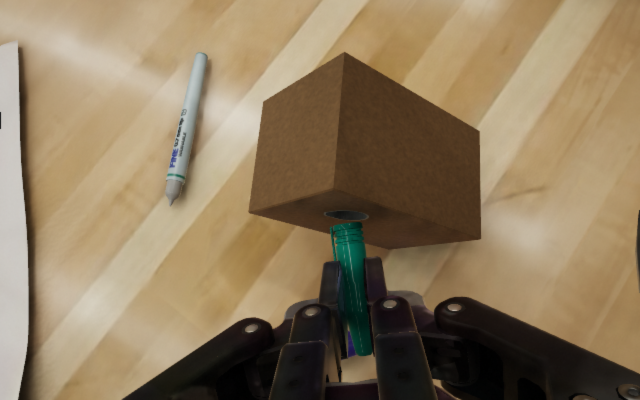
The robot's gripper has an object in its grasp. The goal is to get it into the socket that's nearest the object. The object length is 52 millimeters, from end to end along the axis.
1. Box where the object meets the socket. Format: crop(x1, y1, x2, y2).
crop(250, 190, 410, 350)
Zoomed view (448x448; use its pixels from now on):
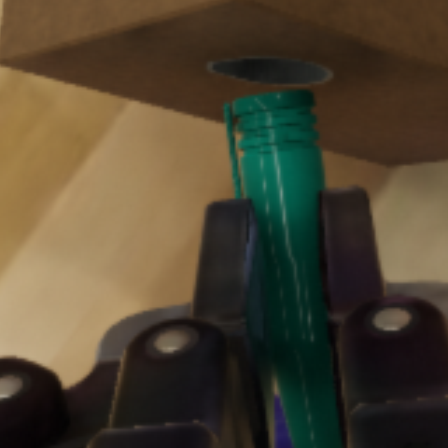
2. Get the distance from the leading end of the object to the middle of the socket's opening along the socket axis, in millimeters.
3.8 mm
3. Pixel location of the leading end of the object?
(267, 95)
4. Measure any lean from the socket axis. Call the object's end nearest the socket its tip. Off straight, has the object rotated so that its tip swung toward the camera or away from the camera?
Toward the camera
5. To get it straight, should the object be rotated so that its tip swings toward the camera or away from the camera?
Away from the camera
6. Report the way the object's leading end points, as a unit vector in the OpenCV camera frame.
[-0.14, -0.98, 0.14]
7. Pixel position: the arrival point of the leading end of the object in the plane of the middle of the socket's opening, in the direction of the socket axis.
(269, 70)
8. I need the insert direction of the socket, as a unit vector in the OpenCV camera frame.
[0.09, -0.96, 0.28]
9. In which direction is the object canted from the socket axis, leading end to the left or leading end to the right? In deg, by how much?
left, 12°
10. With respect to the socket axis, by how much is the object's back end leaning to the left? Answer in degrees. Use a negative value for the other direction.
-12
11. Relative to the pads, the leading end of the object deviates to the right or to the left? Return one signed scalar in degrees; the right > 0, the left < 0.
-2
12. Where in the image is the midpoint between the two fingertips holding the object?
(293, 252)
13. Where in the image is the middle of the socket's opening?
(269, 71)
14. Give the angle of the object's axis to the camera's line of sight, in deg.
85°
